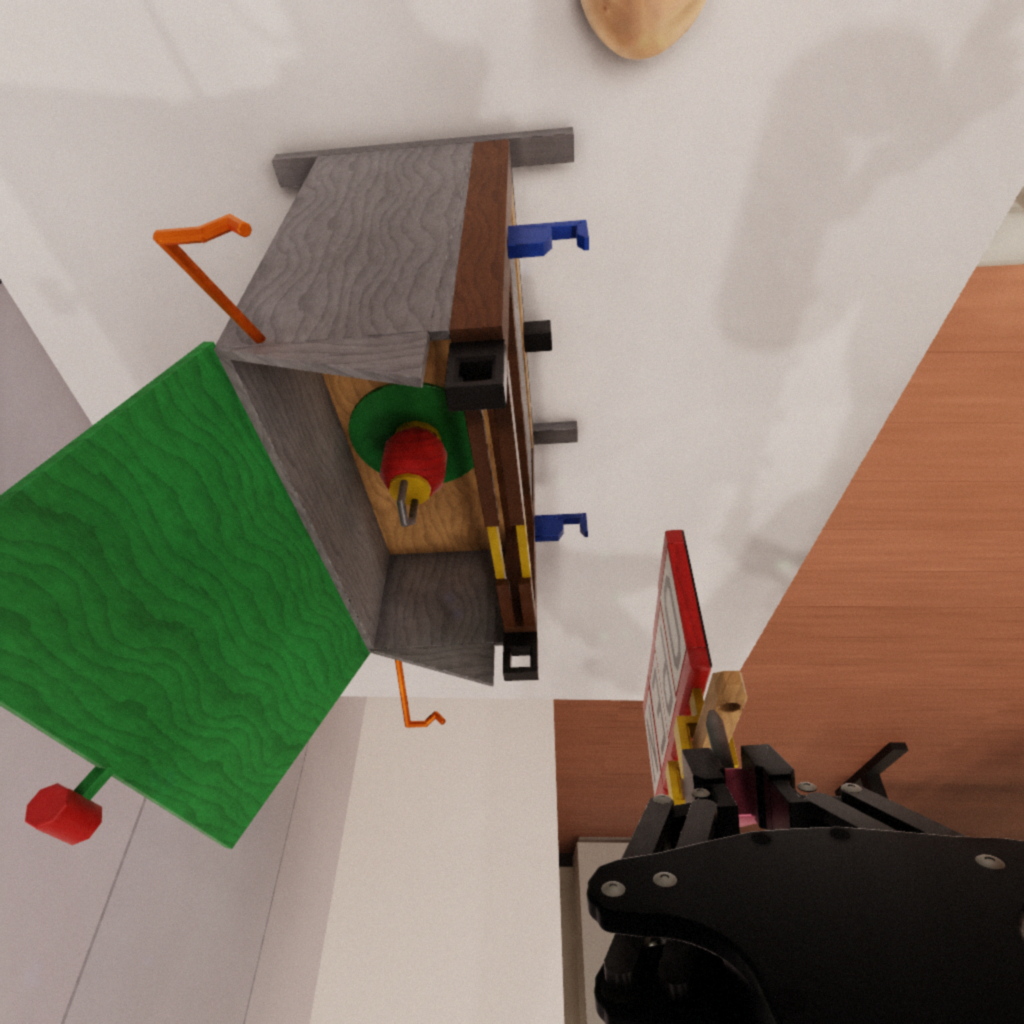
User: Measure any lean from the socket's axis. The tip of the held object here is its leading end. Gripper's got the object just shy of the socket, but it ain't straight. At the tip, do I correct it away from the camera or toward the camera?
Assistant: Away
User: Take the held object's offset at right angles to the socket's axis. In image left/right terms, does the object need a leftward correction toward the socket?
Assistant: No
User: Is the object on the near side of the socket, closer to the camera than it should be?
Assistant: Yes
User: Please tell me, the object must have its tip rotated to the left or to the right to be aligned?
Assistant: To the right.
